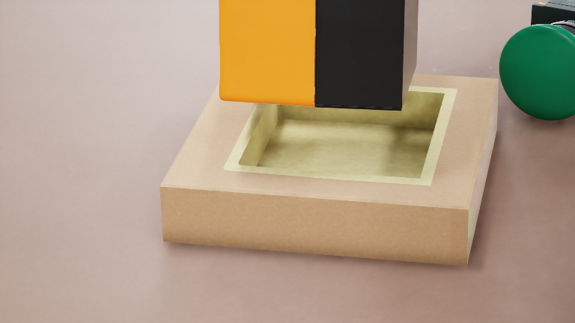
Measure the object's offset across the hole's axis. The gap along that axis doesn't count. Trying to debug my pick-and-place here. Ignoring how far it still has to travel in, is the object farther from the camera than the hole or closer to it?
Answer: Closer
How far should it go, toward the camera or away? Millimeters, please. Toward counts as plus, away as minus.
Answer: -3.1 mm
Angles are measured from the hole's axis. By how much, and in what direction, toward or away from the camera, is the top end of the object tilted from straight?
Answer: 11° away from the camera
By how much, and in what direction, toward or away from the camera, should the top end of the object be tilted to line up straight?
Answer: 11° toward the camera
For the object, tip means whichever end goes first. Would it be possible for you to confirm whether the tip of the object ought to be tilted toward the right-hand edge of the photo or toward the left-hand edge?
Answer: It ought to be tilted toward the right-hand edge.
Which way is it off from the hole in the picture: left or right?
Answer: Left
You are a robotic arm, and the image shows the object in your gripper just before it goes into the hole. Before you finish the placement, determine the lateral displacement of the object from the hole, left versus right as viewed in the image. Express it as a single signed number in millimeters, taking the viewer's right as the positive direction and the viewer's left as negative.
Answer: -8.0 mm
